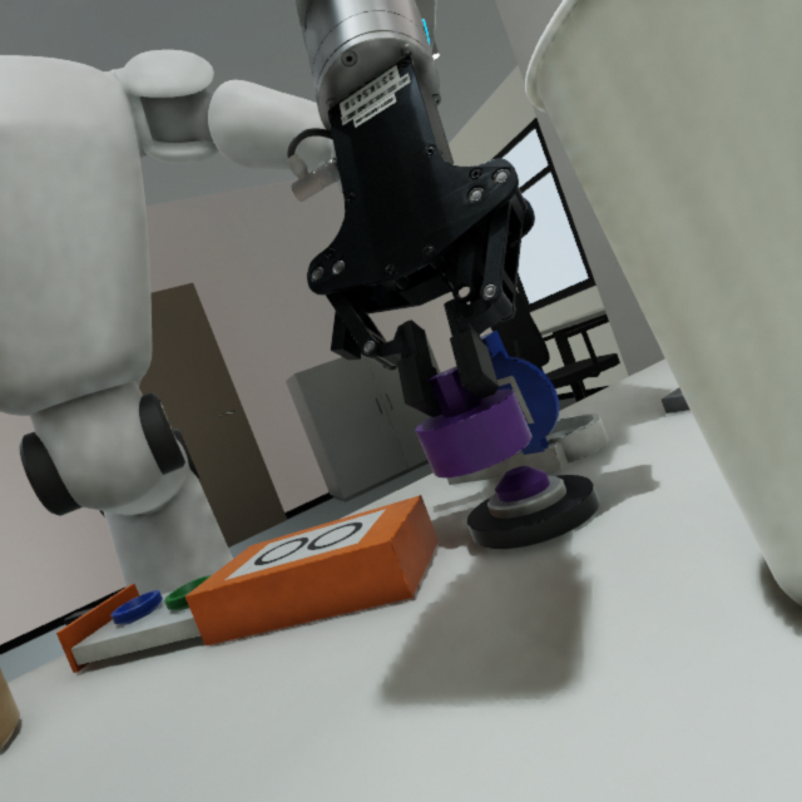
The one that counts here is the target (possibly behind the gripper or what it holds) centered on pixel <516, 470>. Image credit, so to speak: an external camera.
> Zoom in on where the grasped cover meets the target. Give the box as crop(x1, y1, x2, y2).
crop(390, 350, 580, 540)
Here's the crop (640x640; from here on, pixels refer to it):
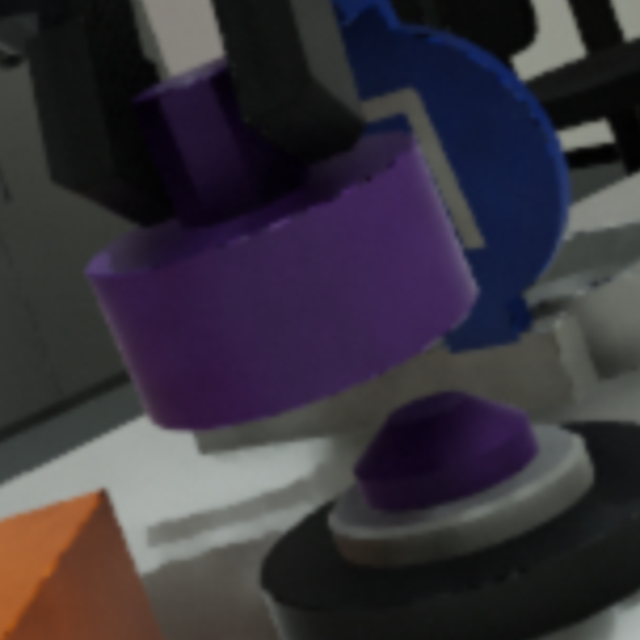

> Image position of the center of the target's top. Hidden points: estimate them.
(426, 406)

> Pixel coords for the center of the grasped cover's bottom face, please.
(310, 352)

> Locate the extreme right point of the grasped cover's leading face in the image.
(476, 287)

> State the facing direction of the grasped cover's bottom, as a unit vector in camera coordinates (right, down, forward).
[0.39, 0.91, 0.10]

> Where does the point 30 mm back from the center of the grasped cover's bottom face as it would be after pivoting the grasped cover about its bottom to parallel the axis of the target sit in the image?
(214, 94)

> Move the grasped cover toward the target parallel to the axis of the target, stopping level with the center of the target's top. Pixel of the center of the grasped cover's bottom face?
(344, 441)

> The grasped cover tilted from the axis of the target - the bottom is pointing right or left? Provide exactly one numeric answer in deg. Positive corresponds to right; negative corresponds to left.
2.1

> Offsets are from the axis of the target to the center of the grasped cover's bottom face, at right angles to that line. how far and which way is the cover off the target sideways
9.7 mm left

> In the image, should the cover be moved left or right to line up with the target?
Right

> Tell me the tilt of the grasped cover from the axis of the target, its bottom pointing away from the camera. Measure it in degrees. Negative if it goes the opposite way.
3.0

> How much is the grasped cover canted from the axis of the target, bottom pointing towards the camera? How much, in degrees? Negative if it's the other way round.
-3.0
